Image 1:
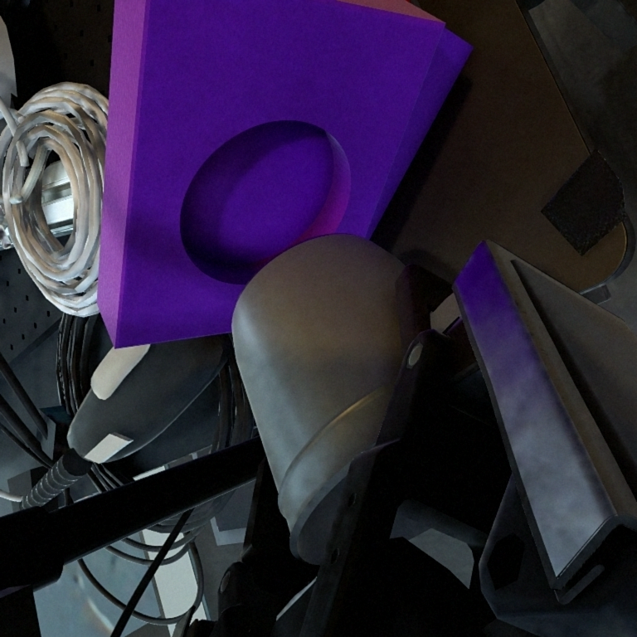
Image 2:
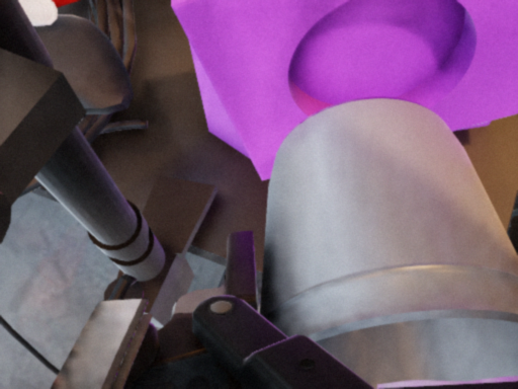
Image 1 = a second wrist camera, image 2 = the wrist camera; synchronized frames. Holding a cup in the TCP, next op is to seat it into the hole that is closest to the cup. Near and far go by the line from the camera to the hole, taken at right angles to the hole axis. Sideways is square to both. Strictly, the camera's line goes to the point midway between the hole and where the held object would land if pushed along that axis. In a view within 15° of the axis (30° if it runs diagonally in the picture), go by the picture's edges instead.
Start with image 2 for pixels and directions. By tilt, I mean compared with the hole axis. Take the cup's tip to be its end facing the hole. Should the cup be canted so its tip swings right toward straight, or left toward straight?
Left
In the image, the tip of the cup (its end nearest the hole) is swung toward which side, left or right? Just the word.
right
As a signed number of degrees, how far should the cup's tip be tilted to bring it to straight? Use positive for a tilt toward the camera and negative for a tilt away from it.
+2°
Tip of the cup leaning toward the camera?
No
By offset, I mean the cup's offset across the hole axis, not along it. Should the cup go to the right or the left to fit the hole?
It should go to the right.
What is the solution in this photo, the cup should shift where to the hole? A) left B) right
B
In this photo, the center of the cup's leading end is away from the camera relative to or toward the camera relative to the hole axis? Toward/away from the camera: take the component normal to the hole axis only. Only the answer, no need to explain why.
away
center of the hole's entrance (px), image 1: (270, 210)
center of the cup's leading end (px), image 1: (310, 300)
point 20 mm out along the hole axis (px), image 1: (296, 242)
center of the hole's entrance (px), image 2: (380, 67)
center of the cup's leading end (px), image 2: (361, 157)
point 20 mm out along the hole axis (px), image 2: (394, 109)
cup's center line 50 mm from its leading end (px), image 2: (388, 297)
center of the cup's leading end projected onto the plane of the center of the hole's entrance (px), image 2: (342, 84)
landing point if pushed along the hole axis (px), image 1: (268, 243)
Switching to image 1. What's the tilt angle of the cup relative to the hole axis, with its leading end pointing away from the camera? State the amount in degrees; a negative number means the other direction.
-1
